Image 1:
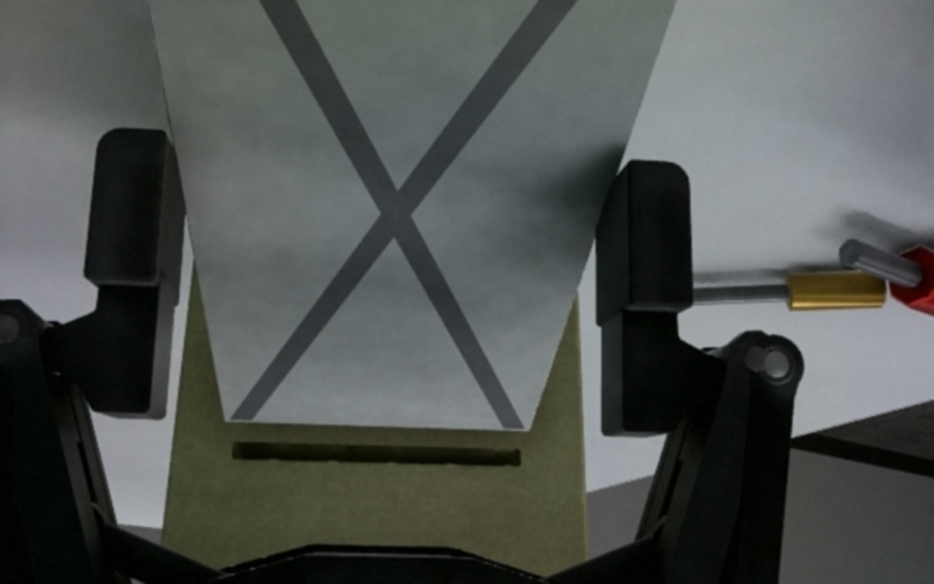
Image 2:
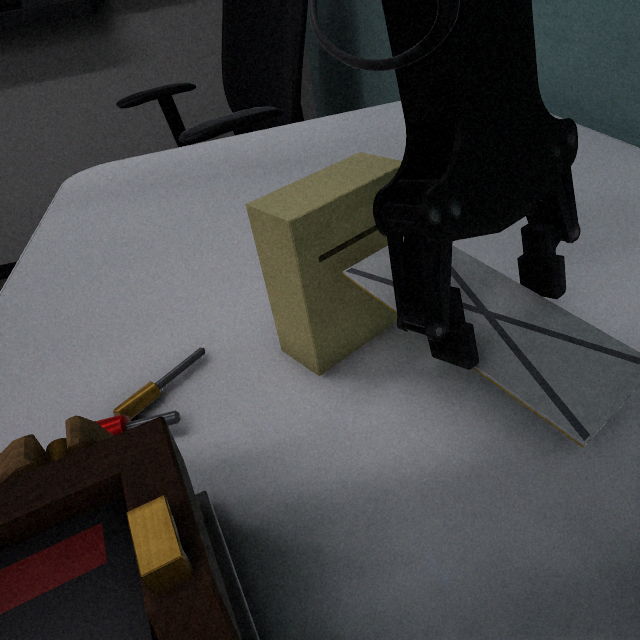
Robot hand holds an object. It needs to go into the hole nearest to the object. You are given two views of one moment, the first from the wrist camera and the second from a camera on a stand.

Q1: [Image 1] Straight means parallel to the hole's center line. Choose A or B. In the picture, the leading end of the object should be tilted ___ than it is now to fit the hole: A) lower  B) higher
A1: B
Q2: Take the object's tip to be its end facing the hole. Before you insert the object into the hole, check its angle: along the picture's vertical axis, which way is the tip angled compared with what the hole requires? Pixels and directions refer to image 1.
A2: Down
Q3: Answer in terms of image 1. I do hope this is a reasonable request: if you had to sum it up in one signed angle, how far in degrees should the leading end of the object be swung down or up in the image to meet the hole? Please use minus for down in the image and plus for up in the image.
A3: +11°
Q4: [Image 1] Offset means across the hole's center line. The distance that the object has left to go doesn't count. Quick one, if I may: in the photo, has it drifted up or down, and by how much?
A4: Up, 2 mm
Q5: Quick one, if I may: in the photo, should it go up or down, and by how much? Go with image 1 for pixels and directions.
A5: Down, 2 mm
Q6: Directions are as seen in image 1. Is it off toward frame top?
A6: Yes
